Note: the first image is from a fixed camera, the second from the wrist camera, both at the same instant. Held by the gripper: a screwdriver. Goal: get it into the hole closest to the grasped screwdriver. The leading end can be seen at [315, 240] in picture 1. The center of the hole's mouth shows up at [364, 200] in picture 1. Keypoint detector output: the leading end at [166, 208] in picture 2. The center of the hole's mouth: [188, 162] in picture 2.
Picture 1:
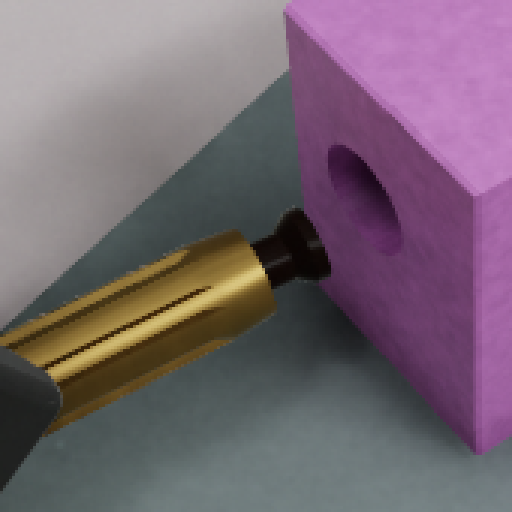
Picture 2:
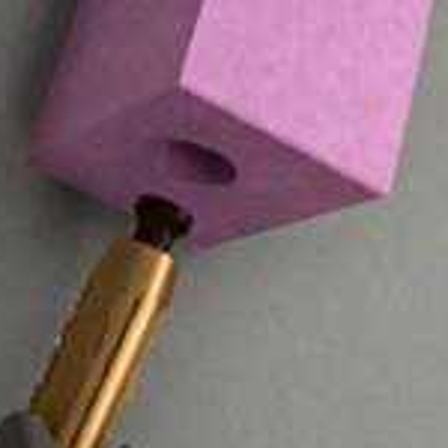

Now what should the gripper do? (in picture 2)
Tilt the screwdriver's rear end 7° right, pivoting on its leading end. Move the screwdriver 1 mm right and 2 mm toward the camera. Then slide it straight in.
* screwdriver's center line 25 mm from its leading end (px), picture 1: [89, 352]
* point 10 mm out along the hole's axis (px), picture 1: [282, 247]
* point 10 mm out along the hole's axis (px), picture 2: [166, 234]
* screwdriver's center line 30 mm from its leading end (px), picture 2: [67, 425]
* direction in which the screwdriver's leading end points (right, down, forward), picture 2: [0.42, -0.86, 0.29]
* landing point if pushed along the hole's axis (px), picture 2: [179, 165]
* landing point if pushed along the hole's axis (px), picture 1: [364, 212]
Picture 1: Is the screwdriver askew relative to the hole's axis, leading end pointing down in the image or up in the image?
down
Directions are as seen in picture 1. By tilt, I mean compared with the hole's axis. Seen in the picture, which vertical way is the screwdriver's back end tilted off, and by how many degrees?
Up, 4°
